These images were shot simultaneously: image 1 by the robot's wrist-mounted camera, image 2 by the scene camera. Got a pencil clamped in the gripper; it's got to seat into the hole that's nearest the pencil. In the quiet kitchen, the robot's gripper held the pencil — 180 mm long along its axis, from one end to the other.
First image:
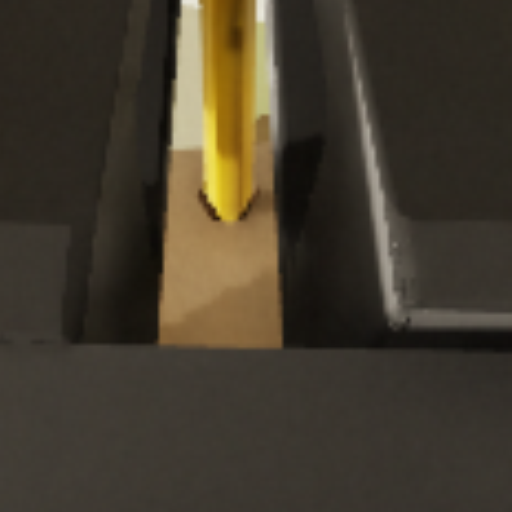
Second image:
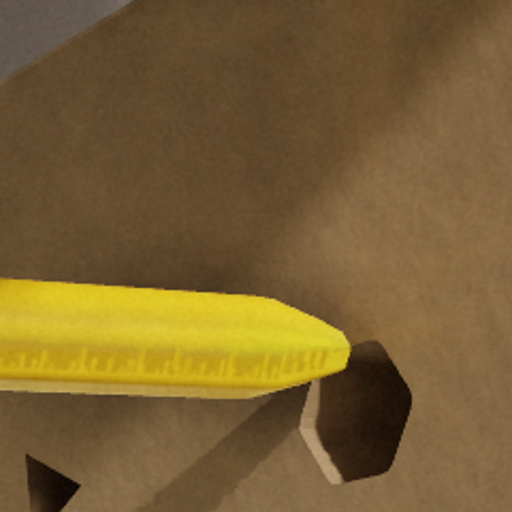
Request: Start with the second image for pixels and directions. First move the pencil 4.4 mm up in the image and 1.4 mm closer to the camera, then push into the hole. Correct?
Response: Not yet. That move goes the wrong way. Swing the pencil's rear end 6° closer to the camera, pivoting on its leading end. Shift the pencil 4.4 mm down in the image and 1.4 mm closer to the camera. Then guide it straight in.
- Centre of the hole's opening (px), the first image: (228, 194)
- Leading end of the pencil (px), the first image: (229, 215)
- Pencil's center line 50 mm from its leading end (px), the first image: (228, 46)
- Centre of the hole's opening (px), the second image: (354, 413)
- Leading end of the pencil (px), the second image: (338, 353)
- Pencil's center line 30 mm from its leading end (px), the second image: (7, 335)
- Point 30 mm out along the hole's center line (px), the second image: (51, 394)
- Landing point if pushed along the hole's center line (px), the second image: (347, 353)
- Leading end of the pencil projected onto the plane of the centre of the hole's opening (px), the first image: (230, 217)
